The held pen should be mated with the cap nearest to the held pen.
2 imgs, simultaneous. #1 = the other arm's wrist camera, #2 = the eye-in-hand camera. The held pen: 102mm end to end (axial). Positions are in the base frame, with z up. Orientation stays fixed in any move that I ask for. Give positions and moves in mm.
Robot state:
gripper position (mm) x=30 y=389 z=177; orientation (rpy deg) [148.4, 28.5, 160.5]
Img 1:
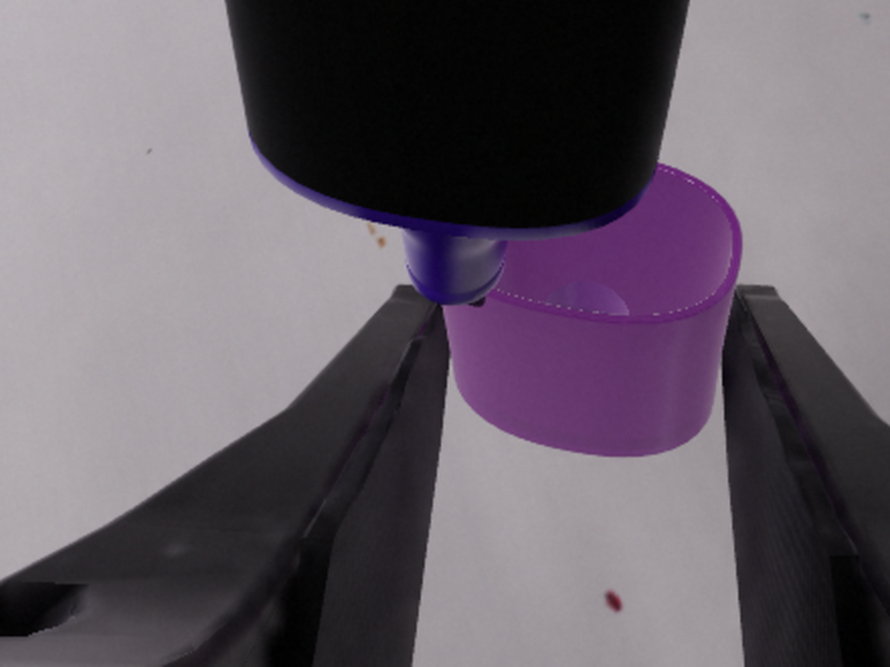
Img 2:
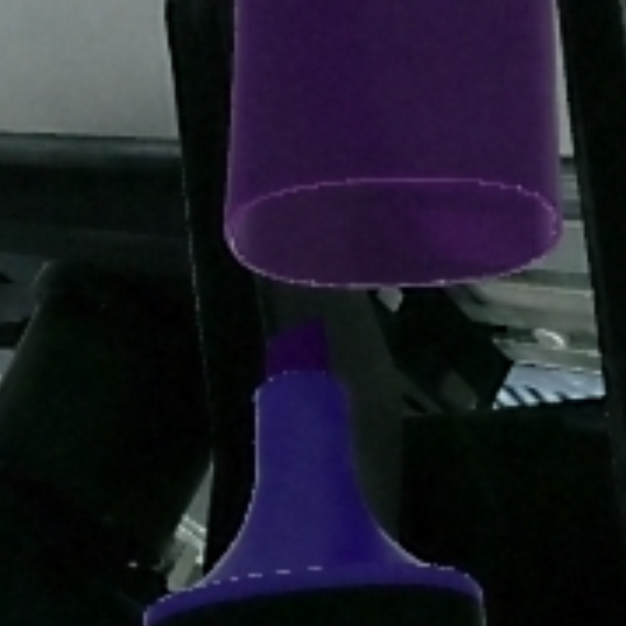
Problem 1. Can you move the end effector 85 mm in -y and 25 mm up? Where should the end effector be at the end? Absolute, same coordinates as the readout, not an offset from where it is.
x=30 y=304 z=202
